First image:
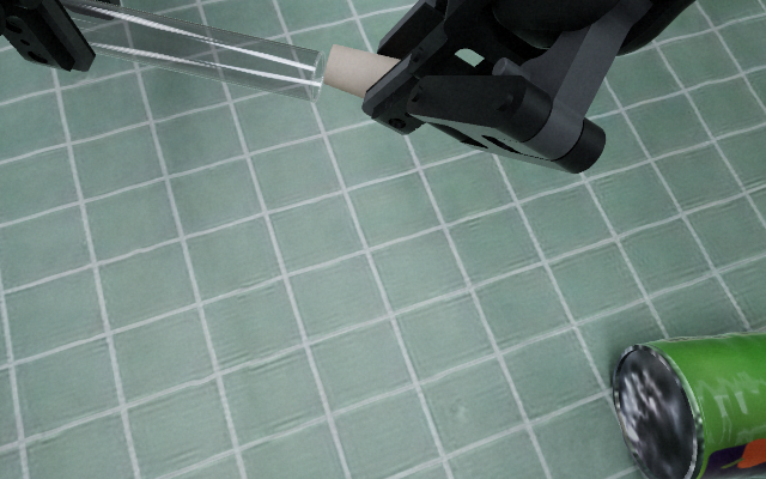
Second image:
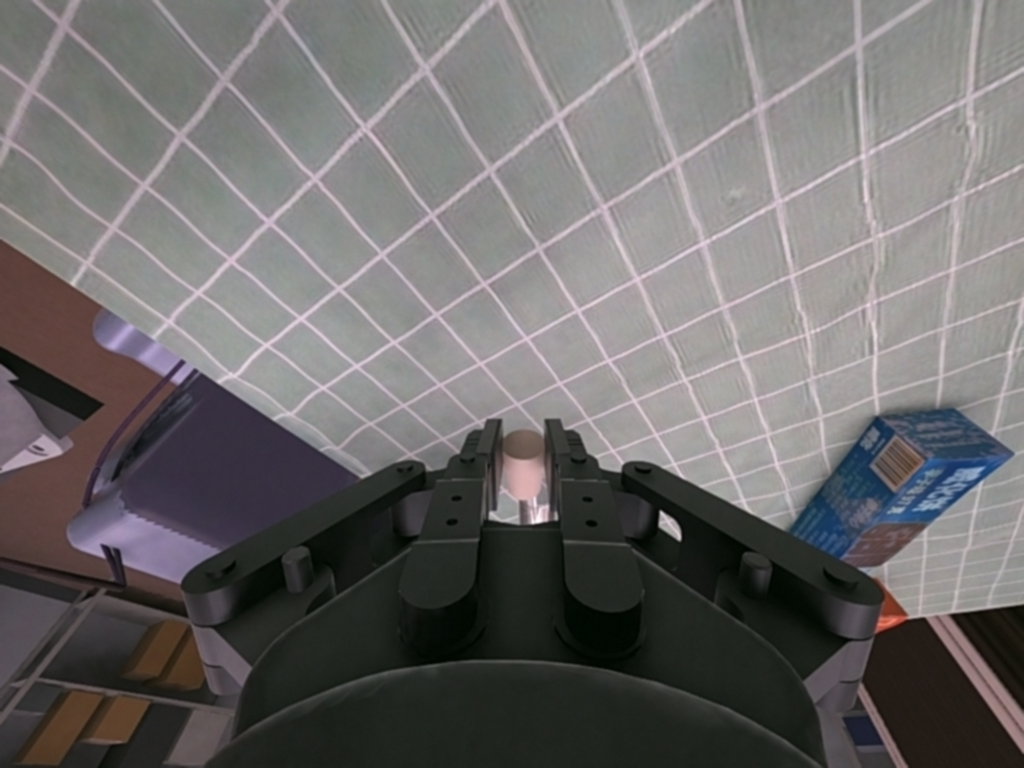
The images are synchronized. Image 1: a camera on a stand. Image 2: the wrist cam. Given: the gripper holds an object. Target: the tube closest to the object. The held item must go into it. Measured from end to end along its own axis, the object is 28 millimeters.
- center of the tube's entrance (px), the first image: (319, 77)
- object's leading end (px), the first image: (328, 63)
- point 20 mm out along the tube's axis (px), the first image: (369, 89)
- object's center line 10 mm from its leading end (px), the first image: (352, 71)
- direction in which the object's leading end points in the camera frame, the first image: [-0.96, -0.26, -0.11]
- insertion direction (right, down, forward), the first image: [-0.97, -0.22, 0.02]
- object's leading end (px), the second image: (524, 487)
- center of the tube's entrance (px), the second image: (538, 488)
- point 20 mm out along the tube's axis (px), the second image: (539, 462)
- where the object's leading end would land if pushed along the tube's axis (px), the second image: (524, 489)
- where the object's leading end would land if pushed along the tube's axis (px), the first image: (323, 62)
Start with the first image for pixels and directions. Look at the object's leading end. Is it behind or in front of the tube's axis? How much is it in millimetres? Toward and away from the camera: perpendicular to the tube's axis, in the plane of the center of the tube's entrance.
3.2 mm behind
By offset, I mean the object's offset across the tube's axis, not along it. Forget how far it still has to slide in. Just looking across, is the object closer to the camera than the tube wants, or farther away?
farther away
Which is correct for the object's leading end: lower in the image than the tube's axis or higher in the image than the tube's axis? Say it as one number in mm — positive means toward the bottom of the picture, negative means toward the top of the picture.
-5.8
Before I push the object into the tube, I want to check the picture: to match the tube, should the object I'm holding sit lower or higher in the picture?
lower
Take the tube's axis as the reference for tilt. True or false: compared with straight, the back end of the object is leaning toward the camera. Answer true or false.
false
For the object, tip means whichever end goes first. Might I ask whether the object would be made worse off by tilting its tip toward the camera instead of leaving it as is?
Yes
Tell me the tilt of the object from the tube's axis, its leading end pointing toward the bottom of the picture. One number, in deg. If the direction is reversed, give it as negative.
-4
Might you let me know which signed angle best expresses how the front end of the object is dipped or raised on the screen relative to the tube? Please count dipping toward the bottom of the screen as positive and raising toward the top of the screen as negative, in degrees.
-4°
